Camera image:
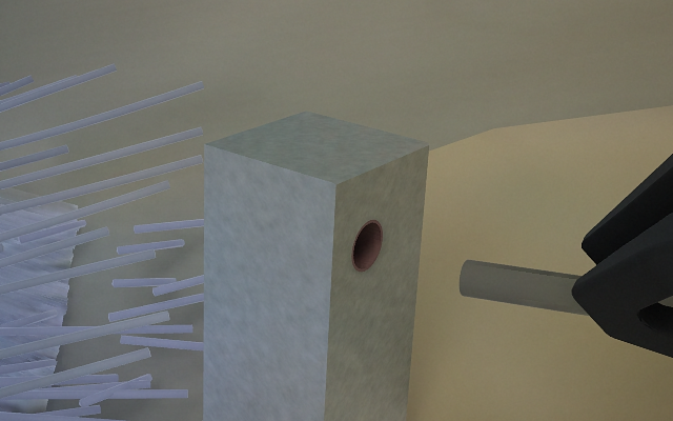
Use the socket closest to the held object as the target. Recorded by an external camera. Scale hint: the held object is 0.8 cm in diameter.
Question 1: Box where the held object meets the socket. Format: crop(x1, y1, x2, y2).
crop(290, 40, 670, 420)
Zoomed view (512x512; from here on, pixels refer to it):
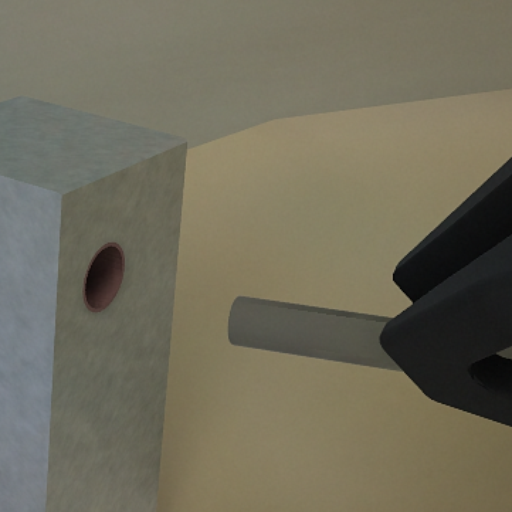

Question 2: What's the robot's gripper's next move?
Swing the held object's back end 10 degrees down in the image and 9 degrees toward the camera, pivoting on its leading end. Move the held object 3.3 mm toward the camera. Then push it straight in.
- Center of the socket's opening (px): (104, 277)
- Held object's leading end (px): (234, 320)
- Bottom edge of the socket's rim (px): (93, 308)
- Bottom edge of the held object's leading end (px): (230, 344)
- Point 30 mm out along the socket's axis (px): (262, 330)
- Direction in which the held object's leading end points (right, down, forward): [-0.91, -0.12, 0.39]
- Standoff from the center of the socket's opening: 23.5 mm
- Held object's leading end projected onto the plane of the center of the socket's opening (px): (113, 279)
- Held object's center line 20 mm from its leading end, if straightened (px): (348, 357)
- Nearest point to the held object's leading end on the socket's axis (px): (226, 317)
